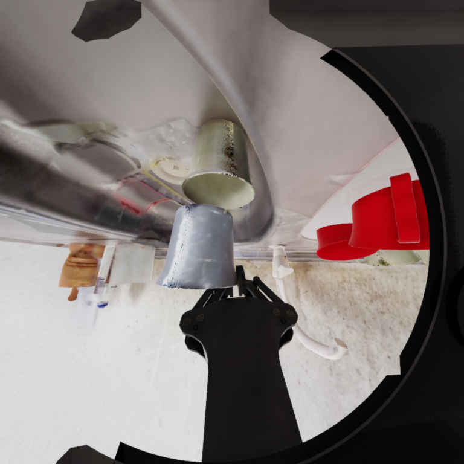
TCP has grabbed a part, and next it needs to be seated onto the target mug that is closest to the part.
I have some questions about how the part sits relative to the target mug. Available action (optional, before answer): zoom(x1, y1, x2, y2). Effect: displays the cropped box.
zoom(100, 160, 280, 340)
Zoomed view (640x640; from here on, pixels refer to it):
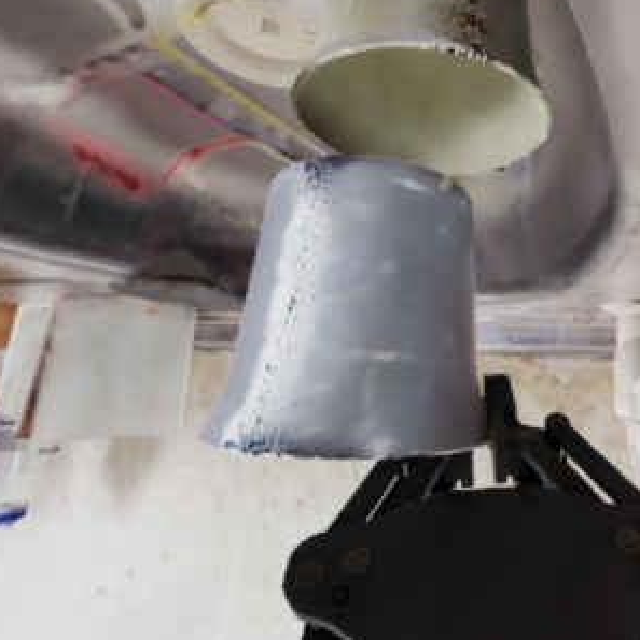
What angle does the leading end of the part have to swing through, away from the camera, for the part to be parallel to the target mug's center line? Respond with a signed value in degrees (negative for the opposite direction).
2
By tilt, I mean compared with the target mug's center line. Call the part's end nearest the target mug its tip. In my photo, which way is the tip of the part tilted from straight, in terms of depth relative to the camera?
Toward the camera
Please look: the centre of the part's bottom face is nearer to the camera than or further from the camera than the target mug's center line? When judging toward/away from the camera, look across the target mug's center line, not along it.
Further
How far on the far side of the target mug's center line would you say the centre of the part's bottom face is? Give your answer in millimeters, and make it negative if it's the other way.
11.2
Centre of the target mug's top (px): [423, 126]
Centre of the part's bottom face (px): [376, 186]
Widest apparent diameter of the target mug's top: 262 px
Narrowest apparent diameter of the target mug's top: 130 px
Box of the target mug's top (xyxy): [291, 44, 550, 176]
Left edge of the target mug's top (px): [292, 111]
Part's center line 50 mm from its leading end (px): [365, 325]
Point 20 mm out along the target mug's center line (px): [420, 179]
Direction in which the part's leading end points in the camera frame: [0.03, -0.98, 0.21]
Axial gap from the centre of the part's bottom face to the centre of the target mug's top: 19.6 mm
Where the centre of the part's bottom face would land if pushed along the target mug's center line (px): [380, 136]
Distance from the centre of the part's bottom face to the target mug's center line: 18.7 mm
